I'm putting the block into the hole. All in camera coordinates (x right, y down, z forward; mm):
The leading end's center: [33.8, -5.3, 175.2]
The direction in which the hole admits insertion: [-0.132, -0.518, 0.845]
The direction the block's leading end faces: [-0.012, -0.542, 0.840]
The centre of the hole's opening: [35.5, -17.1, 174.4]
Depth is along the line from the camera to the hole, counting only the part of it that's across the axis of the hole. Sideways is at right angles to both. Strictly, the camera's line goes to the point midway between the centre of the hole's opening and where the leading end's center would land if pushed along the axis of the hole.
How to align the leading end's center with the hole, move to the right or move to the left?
right

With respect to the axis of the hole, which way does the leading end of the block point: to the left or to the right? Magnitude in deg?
right, 7°

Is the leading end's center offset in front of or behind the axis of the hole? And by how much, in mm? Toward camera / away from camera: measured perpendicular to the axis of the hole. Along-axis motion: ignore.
behind, 7.4 mm
